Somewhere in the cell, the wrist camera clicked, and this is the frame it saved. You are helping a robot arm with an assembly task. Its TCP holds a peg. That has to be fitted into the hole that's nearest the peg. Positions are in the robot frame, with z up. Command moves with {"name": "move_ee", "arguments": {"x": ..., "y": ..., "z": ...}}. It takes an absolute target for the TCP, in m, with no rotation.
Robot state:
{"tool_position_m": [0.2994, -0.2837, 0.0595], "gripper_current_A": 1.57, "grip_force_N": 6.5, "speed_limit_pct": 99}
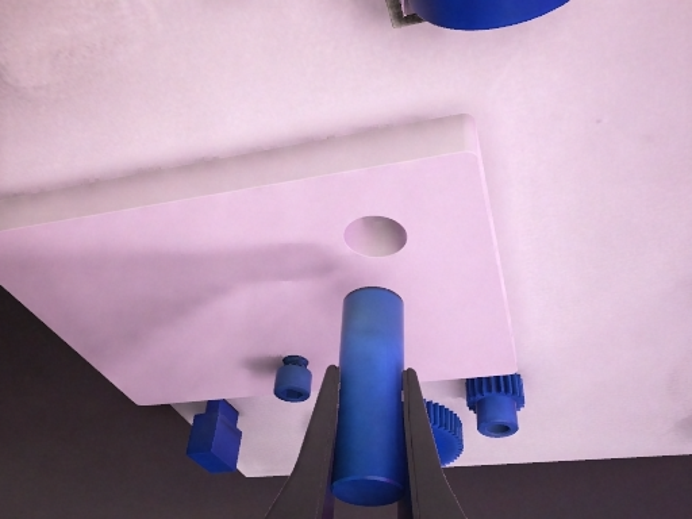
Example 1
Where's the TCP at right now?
[0.2994, -0.2837, 0.0595]

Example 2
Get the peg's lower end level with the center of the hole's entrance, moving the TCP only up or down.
{"name": "move_ee", "arguments": {"x": 0.2994, "y": -0.2837, "z": 0.0429}}

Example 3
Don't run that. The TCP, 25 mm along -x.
{"name": "move_ee", "arguments": {"x": 0.2744, "y": -0.2837, "z": 0.0595}}
